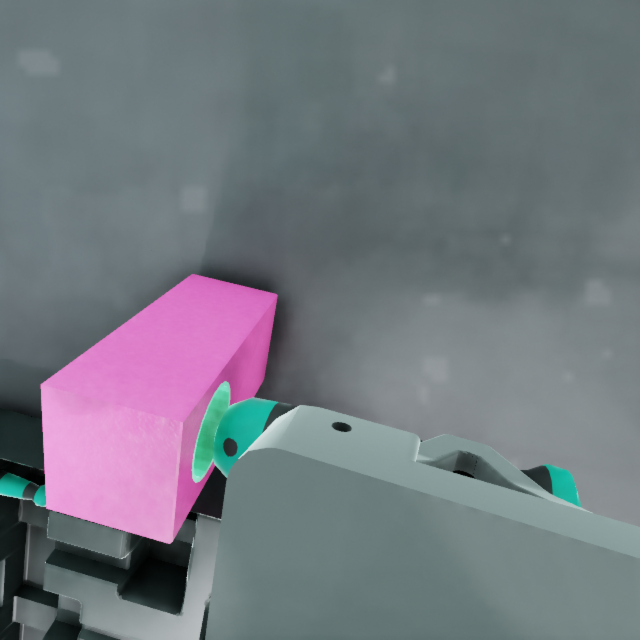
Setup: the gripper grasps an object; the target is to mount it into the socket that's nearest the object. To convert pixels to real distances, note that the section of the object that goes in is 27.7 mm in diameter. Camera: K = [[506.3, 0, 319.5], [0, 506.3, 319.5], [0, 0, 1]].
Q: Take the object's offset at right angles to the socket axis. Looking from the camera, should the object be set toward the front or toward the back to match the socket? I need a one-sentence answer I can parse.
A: It should be set toward the front.
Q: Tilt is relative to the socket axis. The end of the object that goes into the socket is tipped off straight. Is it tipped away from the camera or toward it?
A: away
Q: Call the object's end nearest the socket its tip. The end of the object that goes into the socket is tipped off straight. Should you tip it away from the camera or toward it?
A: toward
